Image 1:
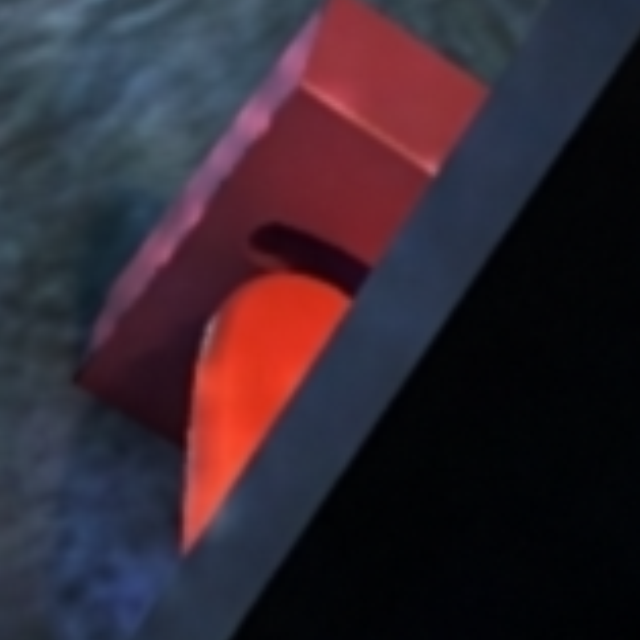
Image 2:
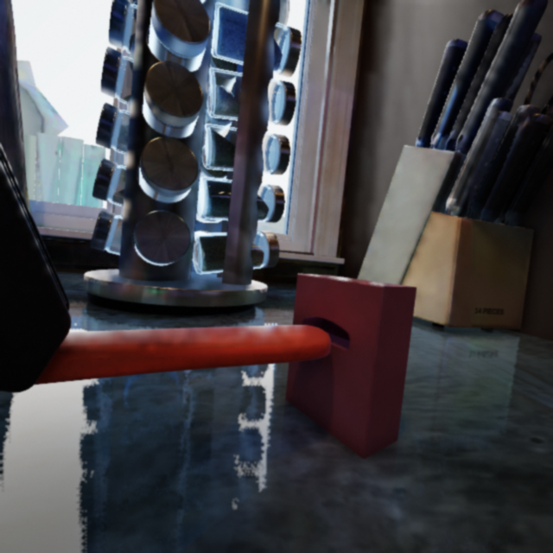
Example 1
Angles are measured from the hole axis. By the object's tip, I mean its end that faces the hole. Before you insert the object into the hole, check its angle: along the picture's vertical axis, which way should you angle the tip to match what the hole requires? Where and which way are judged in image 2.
Up
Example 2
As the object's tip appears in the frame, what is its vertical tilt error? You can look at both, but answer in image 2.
Tip tilted down
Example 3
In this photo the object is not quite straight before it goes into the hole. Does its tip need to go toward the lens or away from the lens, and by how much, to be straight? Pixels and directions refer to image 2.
Toward the lens, 5.2°
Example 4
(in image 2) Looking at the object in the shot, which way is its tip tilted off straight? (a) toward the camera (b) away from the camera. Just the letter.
b
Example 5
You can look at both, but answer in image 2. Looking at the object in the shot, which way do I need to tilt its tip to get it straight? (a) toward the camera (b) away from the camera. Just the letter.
a
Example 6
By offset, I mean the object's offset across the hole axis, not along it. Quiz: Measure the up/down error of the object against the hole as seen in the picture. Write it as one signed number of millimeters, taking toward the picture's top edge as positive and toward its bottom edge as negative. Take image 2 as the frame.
-2.2 mm
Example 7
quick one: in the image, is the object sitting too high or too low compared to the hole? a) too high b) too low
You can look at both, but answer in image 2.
b
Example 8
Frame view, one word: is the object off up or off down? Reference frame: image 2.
down
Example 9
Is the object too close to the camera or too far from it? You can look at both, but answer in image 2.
Too far
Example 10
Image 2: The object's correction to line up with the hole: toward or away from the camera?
Toward
